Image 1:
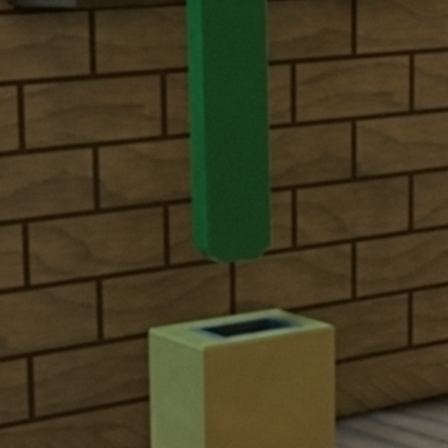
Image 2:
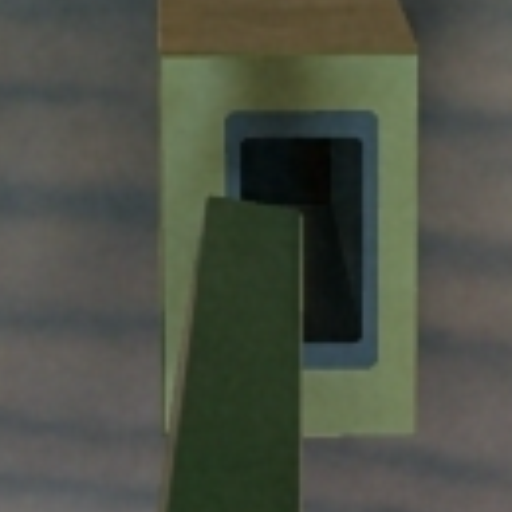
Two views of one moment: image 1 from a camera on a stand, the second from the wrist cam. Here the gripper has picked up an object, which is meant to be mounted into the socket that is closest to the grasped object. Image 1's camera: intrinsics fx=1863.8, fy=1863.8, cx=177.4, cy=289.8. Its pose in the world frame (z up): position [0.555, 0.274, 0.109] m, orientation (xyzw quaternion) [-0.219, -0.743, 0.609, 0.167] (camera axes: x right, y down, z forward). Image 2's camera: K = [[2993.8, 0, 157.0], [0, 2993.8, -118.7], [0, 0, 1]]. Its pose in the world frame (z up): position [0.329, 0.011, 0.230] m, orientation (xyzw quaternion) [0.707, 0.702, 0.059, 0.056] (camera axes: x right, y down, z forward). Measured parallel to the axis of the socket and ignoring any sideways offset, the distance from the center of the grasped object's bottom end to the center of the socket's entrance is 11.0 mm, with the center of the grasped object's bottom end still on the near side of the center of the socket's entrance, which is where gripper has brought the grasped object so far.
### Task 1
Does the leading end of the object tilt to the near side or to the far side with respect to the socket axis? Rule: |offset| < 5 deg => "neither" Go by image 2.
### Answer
neither
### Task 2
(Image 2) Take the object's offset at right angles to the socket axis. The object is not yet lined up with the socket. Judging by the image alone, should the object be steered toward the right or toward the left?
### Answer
Toward the right
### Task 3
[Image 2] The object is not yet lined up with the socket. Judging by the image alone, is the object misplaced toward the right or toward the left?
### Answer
Toward the left
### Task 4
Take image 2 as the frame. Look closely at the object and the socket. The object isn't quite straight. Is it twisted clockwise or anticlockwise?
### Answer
clockwise
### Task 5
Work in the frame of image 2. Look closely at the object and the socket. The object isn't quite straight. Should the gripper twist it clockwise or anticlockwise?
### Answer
anticlockwise
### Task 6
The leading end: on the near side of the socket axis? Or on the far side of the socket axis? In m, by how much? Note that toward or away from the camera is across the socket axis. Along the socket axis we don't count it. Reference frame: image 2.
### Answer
Near side, 0.001 m
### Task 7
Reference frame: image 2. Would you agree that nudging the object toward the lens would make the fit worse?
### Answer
Yes
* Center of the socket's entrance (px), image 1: (246, 327)
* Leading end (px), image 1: (232, 259)
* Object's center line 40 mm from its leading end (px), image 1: (227, 19)
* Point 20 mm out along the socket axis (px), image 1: (245, 210)
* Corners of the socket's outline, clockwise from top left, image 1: (198, 328), (267, 318), (294, 326), (224, 337)
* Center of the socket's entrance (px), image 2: (301, 241)
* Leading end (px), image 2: (239, 285)
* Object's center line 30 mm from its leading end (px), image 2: (227, 443)
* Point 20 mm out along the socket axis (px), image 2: (319, 335)
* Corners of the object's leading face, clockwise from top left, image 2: (205, 199), (301, 216), (273, 370), (178, 353)
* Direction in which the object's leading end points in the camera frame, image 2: [0.05, -0.14, 0.99]
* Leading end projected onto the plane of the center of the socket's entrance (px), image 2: (234, 236)
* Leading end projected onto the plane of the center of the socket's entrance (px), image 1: (233, 322)
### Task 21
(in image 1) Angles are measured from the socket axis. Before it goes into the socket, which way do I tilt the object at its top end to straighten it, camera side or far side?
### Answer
Camera side
